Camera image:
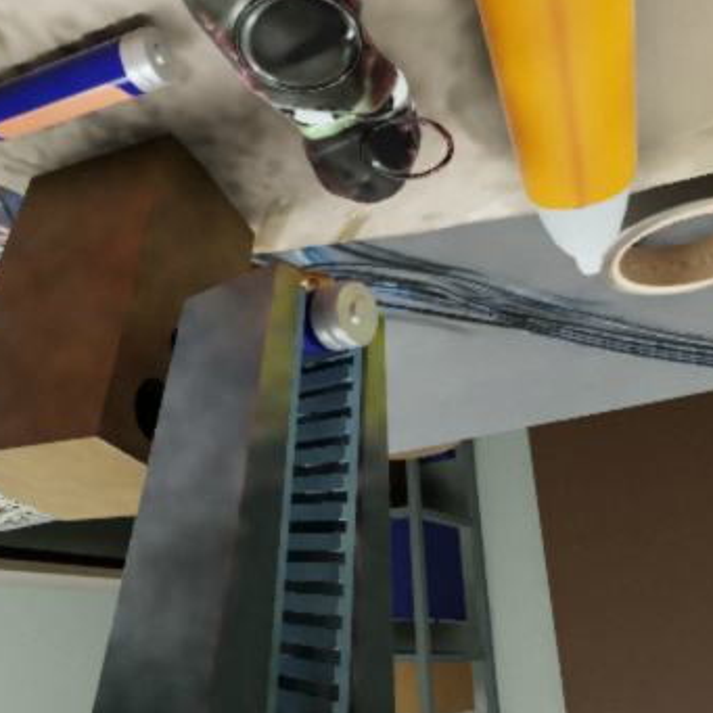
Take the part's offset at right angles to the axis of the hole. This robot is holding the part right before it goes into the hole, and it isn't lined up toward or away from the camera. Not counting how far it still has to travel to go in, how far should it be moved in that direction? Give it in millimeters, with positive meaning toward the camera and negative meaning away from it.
+6 mm
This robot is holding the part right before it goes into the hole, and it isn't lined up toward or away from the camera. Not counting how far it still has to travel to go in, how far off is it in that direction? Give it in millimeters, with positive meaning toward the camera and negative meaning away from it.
-6 mm
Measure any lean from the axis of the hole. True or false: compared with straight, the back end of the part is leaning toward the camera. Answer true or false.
true
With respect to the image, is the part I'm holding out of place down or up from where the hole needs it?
up
